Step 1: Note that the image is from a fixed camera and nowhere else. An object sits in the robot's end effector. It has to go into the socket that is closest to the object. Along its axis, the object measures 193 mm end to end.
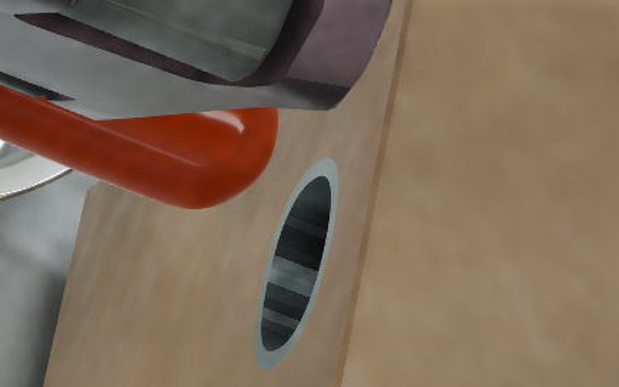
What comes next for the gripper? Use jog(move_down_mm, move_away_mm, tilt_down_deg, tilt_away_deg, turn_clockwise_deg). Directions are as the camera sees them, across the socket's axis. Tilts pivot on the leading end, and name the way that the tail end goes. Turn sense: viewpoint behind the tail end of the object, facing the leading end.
jog(9.6, 5.8, 0, 0, 0)

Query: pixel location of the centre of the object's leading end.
(269, 148)

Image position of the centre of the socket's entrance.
(295, 263)

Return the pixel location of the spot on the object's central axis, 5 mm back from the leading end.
(224, 131)

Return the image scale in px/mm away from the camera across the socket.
3.5

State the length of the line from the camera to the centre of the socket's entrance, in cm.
35.8 cm

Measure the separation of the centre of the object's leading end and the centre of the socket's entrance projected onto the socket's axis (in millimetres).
9

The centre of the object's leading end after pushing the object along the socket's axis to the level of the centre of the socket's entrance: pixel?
(350, 180)

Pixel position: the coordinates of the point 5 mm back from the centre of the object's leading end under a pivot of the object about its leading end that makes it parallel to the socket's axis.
(225, 130)

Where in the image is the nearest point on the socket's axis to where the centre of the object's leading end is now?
(216, 232)

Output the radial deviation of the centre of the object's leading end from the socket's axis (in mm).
11
